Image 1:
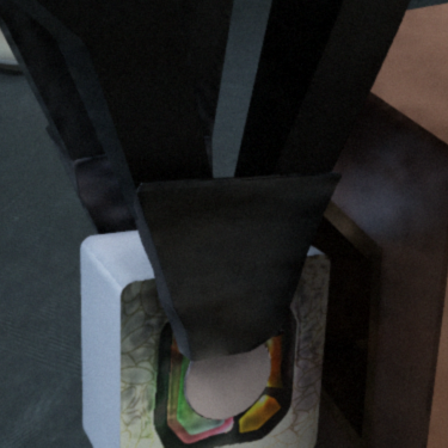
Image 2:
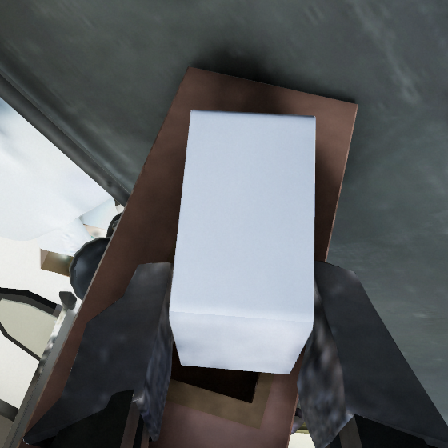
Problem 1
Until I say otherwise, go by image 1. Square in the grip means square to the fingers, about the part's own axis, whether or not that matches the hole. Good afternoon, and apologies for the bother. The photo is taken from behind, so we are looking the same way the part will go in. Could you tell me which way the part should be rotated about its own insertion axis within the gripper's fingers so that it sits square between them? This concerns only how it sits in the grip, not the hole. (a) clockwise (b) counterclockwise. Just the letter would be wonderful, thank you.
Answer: b
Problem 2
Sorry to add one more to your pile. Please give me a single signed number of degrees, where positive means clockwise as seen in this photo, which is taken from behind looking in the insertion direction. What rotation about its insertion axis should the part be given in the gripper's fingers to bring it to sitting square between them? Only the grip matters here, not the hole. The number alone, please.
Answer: -3
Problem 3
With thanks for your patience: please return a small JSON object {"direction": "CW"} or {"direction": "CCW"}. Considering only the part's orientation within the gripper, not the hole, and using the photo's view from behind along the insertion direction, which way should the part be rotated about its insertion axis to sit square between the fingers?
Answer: {"direction": "CCW"}
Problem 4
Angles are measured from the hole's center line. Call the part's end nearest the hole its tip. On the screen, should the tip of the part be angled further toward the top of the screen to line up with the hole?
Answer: Yes
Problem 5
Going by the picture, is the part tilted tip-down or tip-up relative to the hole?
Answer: tip-down
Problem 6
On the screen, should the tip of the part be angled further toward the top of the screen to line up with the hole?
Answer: Yes
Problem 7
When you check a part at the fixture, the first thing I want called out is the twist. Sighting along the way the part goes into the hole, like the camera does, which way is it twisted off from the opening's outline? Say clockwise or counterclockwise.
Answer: counterclockwise
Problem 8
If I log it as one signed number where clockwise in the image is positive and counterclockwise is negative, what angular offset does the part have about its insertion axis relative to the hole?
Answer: -11°
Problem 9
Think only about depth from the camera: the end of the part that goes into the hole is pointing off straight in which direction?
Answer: Away from the camera
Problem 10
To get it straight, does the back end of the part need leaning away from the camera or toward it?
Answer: Away from the camera
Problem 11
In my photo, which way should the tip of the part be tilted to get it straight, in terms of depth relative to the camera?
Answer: Toward the camera
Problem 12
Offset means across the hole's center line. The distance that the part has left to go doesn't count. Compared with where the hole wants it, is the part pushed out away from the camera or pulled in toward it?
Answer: Pushed out
